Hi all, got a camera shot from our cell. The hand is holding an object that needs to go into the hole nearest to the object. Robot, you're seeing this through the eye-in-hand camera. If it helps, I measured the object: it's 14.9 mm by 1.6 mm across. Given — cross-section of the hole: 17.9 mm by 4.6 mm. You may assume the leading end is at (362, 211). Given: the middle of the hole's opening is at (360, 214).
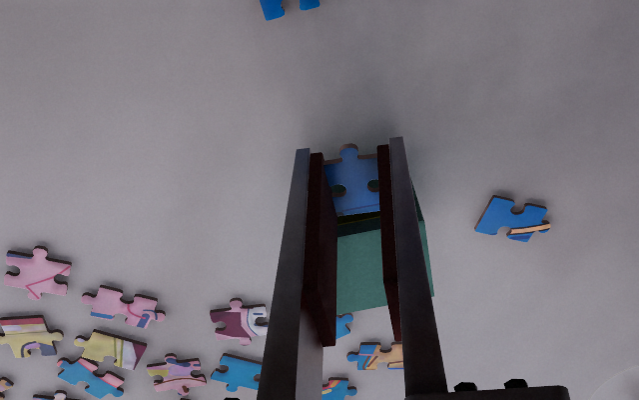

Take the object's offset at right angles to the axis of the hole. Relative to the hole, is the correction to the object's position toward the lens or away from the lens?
Away from the lens

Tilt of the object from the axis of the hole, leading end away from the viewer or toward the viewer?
away

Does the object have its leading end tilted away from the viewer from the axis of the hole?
yes

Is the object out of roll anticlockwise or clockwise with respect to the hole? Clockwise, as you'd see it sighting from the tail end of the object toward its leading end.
clockwise

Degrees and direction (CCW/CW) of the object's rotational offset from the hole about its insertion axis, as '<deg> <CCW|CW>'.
5.8 CW

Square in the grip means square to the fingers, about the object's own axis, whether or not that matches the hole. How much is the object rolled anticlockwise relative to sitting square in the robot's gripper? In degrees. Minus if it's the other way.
+1.5
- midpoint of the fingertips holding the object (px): (356, 181)
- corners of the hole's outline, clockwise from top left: (328, 215), (391, 203), (393, 213), (329, 226)
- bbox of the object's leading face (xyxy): [334, 205, 390, 216]
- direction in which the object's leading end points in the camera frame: [0.19, 0.64, 0.75]
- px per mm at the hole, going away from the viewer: 2.3
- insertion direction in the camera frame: [0.19, 0.78, 0.60]
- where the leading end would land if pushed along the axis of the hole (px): (365, 224)
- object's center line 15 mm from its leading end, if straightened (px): (353, 165)
